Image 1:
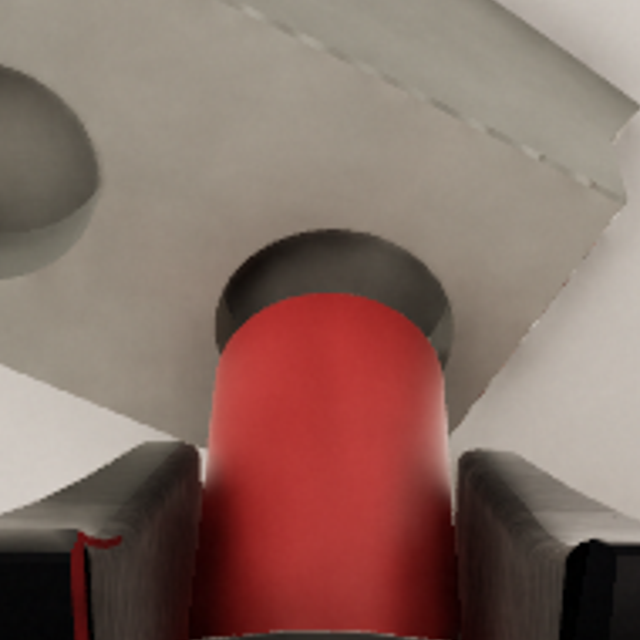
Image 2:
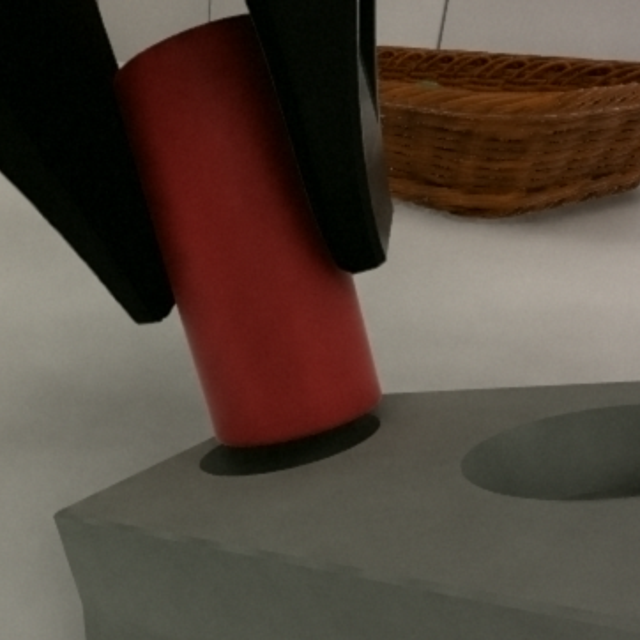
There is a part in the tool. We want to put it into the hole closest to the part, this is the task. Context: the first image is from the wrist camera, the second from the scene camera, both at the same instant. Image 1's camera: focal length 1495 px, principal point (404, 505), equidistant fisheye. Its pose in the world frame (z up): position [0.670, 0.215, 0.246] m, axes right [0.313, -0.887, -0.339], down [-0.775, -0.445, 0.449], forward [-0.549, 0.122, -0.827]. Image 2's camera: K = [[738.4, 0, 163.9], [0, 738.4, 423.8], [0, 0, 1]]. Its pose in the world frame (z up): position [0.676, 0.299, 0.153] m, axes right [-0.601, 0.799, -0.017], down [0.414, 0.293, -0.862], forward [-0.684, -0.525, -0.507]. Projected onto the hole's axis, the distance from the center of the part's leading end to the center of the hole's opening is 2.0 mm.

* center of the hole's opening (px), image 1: (334, 332)
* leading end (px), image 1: (329, 385)
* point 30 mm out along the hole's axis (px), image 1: (327, 494)
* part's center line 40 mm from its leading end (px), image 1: (325, 618)
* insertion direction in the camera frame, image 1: [-0.01, -0.66, 0.75]
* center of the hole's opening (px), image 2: (287, 441)
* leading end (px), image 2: (297, 417)
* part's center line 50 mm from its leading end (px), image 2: (213, 109)
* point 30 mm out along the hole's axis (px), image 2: (239, 255)
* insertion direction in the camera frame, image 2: [0.28, 0.94, 0.19]
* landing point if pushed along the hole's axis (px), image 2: (300, 428)
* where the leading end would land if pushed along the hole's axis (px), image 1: (329, 375)
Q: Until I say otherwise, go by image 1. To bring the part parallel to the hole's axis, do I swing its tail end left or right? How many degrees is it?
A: left, 1°
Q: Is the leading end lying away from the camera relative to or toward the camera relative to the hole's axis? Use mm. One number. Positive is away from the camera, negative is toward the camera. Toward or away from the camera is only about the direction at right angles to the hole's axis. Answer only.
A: 6.6
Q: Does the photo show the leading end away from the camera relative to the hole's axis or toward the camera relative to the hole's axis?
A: away
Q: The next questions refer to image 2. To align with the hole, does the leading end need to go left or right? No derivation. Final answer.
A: left
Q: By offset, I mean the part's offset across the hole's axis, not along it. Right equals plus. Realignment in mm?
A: -2.5 mm
